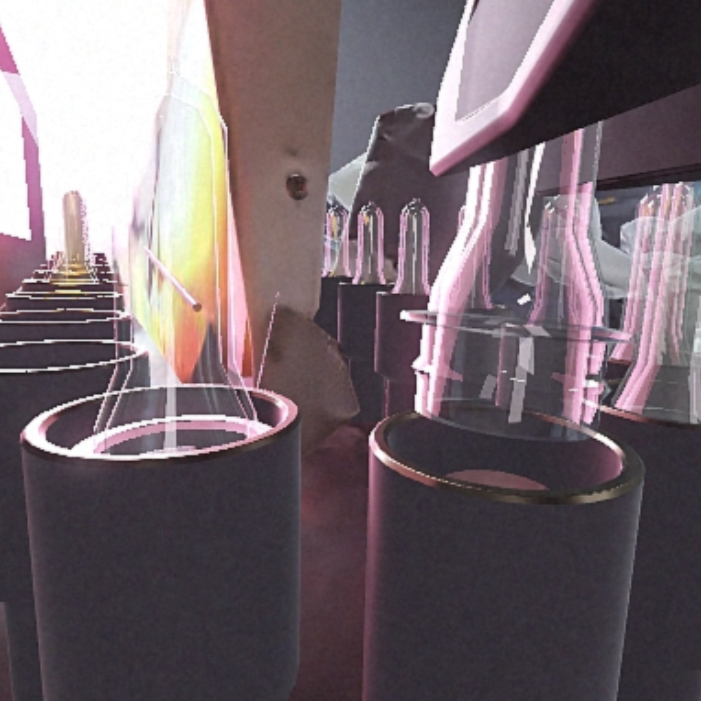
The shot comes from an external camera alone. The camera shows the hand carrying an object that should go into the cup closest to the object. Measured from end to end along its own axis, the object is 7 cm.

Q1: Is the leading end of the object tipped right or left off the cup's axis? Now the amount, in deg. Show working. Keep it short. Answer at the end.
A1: Leading end at (502, 416)
30 mm back along its center line: (527, 202)
If it were straight, that would be at (518, 198)
The difference has a component of 9.6 px right
At about 7.67 px/mm, that's 9.6 / 7.67 = 1.3 mm
Its top leans asin(1.3 / 30) = 2° that way, so its leading end points left
=> 2° left
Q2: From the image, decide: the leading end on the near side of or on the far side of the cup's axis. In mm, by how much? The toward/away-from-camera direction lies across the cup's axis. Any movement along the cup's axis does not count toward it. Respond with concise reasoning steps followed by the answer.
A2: Leading end at (502, 416), cup at (499, 438)
Gap along the axis ≈ 4.4 mm
Pushed straight in, it lands at (499, 445)
Its miss has a component of 6.9 px to the near side
Scale that way ≈ 2.23 px/mm
Offset = 6.9 / 2.23 = 3.1 mm
=> 3.1 mm to the near side
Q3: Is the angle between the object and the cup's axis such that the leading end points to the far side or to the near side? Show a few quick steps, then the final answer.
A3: If it were straight, the object would be seen about 74° from end-on
It's seen about 79° from end-on
Its top leans 79 - 74 = 5° to the far side, so its leading end points to the near side
=> Near side
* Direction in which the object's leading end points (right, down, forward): [-0.09, 0.99, 0.09]
